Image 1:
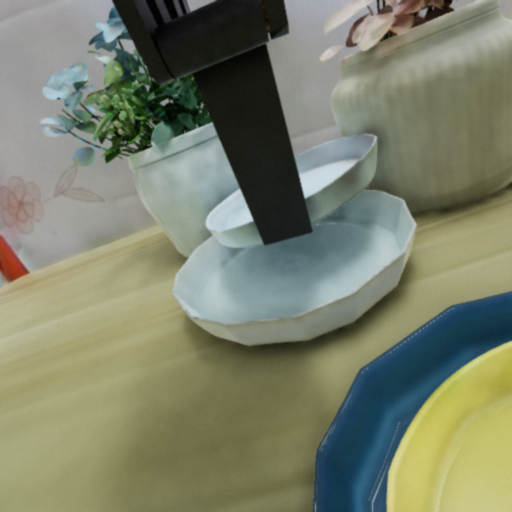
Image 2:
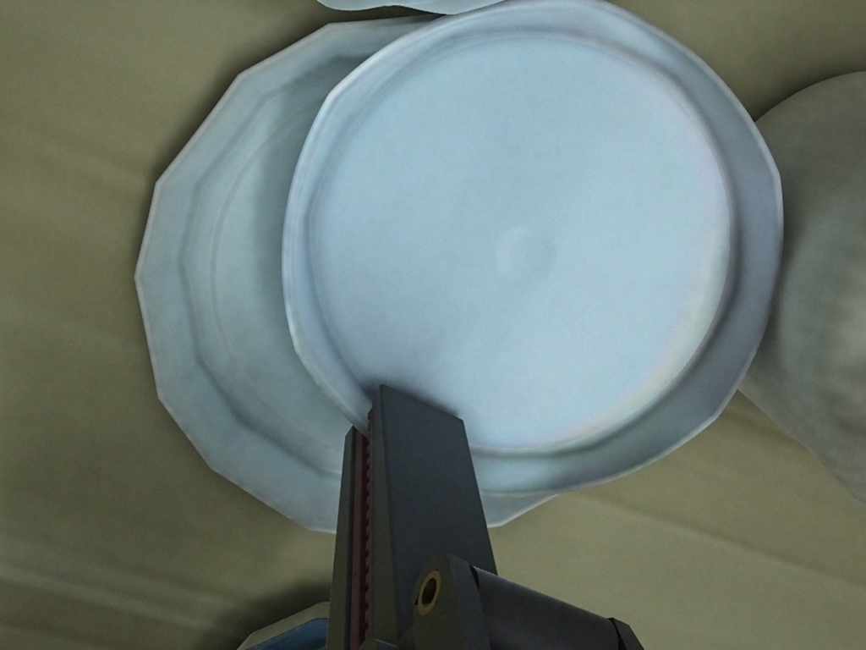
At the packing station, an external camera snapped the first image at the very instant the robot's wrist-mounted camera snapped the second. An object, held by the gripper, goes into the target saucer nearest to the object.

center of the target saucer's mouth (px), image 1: (282, 239)
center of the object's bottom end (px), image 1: (293, 202)
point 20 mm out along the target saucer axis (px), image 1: (271, 208)
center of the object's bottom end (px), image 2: (523, 253)
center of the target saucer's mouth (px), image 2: (424, 304)
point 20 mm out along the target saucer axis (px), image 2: (436, 330)
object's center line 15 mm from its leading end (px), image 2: (533, 263)
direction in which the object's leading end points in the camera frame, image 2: [-0.03, -0.24, 0.97]
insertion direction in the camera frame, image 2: [-0.15, -0.32, 0.94]
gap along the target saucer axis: 11.1 mm
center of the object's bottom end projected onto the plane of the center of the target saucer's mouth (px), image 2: (512, 242)
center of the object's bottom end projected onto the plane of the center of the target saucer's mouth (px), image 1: (298, 218)
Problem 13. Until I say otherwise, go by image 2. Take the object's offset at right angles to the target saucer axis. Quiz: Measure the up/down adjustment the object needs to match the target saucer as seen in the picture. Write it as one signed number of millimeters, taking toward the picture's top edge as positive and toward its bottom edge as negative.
-15.0 mm
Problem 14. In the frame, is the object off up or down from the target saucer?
up
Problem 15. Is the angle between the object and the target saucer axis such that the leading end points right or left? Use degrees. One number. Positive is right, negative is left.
6.5
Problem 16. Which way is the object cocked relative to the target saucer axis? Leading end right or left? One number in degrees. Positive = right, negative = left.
6.5
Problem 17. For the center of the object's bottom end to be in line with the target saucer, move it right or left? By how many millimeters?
left, 22.1 mm
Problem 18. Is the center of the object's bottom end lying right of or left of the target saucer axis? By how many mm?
right, 22.1 mm
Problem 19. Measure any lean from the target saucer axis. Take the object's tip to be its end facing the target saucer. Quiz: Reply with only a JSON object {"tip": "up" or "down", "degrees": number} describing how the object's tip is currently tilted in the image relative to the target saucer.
{"tip": "down", "degrees": 5.0}
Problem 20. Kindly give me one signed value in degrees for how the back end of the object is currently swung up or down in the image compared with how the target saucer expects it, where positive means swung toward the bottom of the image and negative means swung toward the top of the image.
-5.0°
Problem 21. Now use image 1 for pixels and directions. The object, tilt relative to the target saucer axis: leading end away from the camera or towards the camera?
towards
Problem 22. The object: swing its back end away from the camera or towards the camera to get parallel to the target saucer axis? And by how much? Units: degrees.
towards, 1.7°
